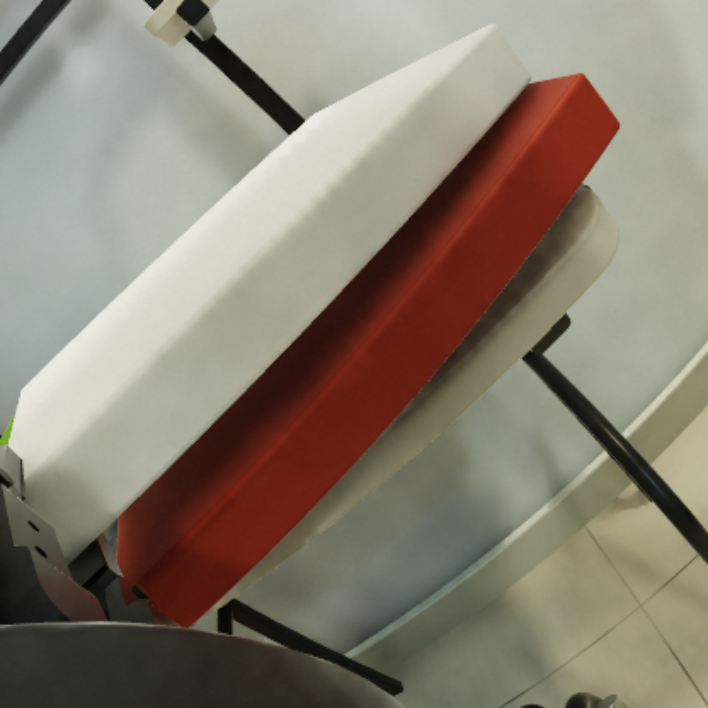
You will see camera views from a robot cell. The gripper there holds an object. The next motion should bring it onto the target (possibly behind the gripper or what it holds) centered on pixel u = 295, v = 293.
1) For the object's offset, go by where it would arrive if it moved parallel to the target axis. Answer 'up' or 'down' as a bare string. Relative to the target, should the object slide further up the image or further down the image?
up

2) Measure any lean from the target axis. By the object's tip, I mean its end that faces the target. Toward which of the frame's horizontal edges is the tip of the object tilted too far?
Toward the bottom edge
